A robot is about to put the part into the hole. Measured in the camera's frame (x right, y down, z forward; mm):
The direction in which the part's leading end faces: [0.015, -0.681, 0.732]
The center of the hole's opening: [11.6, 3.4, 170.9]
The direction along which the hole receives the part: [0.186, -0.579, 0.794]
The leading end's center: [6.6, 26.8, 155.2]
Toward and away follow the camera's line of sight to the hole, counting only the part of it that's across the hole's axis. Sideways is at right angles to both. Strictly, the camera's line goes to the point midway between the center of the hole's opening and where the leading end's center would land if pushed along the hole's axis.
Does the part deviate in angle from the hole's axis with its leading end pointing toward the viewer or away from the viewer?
Toward
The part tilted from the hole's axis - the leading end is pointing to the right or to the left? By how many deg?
11 deg left
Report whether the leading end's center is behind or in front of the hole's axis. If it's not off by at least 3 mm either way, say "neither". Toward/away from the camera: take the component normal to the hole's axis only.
Behind
